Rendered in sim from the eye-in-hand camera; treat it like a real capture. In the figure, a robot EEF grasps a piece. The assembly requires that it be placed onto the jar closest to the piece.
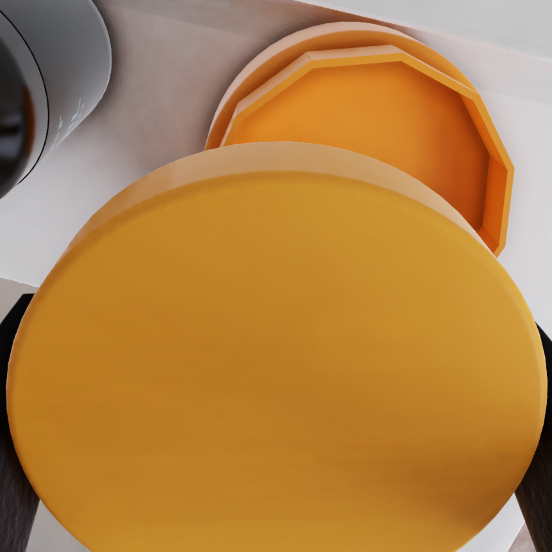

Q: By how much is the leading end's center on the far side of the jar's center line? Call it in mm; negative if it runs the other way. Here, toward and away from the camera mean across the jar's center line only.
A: 4
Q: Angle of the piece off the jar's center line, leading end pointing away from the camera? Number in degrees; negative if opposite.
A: 1
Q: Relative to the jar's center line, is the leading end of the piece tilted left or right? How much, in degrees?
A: 0 degrees
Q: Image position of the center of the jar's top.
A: [358, 221]
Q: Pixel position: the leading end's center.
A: [277, 376]
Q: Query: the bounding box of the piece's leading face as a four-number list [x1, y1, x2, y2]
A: [41, 139, 510, 538]
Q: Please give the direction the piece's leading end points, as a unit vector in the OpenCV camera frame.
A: [-0.03, -0.52, 0.85]
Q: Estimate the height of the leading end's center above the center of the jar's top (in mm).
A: 46
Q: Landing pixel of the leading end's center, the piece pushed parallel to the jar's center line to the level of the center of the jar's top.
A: [271, 259]
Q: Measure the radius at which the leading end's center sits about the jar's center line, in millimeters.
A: 21
